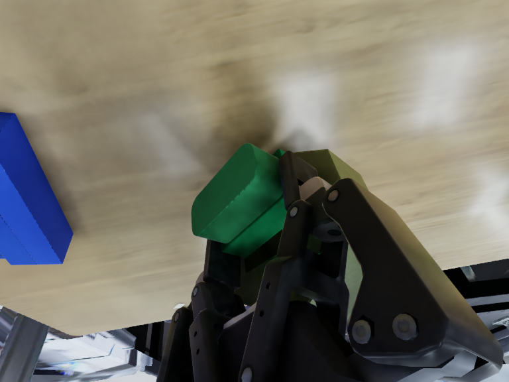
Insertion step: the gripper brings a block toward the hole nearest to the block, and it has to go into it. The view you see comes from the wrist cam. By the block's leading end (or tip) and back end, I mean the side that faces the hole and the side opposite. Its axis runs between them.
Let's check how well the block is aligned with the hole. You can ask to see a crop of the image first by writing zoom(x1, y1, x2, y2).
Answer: zoom(180, 120, 380, 320)
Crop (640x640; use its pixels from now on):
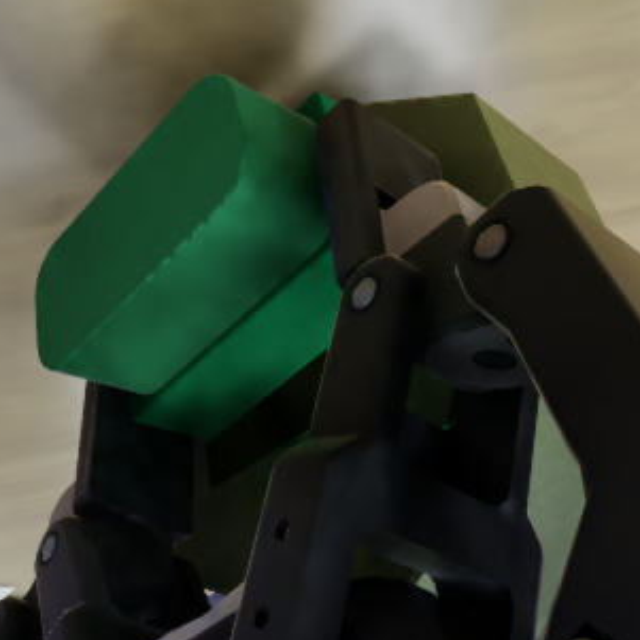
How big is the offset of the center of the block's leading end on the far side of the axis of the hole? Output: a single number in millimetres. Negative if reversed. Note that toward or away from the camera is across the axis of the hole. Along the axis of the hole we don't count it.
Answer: 4.2
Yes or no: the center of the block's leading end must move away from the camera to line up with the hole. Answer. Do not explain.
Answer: no
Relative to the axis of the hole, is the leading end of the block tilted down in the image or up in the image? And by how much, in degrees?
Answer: 4° up
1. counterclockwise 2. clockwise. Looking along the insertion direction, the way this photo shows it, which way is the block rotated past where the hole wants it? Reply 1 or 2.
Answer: 1
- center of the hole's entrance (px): (312, 341)
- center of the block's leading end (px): (296, 290)
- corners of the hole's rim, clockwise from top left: (196, 352), (421, 182), (471, 326), (210, 491)
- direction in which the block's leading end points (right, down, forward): [0.76, 0.31, 0.56]
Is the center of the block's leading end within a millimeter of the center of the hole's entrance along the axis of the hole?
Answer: no
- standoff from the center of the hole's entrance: 5.5 mm
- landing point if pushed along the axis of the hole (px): (316, 300)
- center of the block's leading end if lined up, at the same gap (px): (292, 332)
